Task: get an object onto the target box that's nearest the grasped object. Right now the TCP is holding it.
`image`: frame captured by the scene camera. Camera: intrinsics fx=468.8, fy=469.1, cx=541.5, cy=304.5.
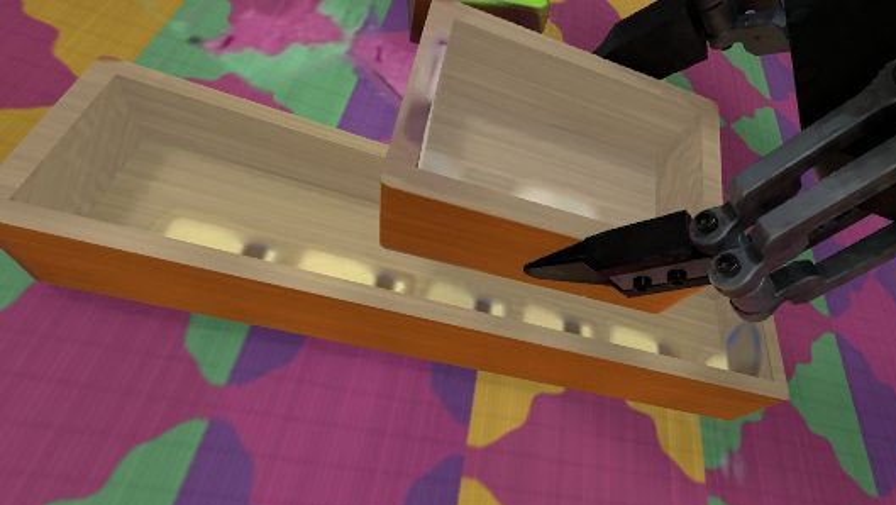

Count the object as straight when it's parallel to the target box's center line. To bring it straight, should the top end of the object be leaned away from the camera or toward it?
Lean it 8 degrees away from the camera.

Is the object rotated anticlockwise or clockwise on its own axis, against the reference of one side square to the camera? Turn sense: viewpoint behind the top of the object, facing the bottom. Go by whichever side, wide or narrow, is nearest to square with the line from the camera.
Anticlockwise

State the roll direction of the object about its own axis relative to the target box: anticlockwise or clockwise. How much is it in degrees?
0°

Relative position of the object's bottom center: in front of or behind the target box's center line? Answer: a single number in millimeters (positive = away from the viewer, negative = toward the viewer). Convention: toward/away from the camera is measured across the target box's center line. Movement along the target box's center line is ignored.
17

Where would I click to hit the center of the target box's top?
(485, 246)

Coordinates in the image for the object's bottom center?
(541, 199)

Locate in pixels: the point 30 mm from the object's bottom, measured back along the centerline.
(569, 152)

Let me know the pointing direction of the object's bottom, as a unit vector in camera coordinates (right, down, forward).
[-0.32, 0.32, 0.89]

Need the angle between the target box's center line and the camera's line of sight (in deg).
37°

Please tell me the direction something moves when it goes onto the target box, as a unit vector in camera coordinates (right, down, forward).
[-0.35, 0.45, 0.82]

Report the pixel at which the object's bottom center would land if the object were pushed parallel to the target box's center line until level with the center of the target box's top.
(523, 232)
